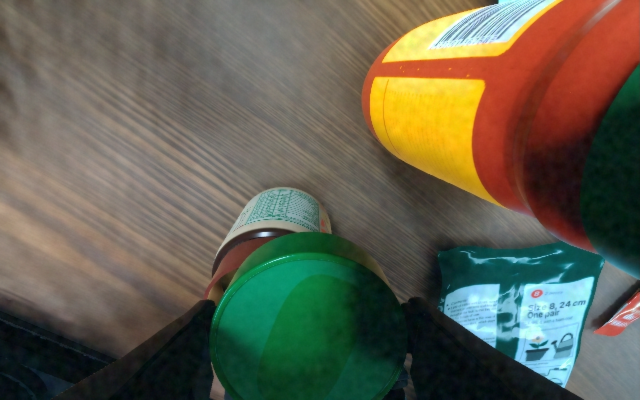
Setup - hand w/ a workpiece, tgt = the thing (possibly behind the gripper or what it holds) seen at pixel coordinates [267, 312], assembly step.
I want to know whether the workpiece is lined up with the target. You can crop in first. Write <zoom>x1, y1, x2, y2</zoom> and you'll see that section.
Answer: <zoom>140, 60, 480, 400</zoom>
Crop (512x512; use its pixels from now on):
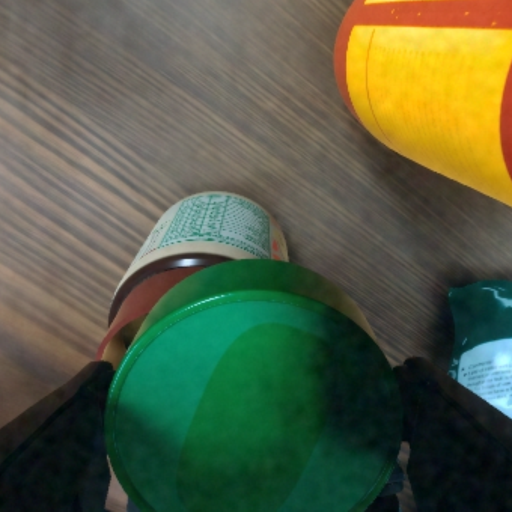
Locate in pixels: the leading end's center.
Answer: (256, 377)
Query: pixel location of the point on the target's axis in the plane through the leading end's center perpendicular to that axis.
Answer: (186, 410)
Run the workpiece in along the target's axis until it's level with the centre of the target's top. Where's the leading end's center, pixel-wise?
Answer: (256, 349)
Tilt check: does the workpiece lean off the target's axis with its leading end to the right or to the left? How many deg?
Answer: 1.0° right
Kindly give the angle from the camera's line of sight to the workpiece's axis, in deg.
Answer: 33.4
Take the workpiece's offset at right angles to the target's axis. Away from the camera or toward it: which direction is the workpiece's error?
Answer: Toward the camera.
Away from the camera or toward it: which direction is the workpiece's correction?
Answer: Away from the camera.
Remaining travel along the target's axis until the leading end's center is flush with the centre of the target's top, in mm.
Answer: 10.5 mm
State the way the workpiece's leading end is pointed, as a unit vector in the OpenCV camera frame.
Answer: [-0.03, -0.18, 0.98]
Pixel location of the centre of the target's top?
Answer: (192, 380)
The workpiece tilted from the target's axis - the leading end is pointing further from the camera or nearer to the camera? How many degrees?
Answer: 13.0° further
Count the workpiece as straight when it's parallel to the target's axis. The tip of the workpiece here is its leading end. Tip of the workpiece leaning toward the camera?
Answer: No
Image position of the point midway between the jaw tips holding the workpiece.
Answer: (256, 381)
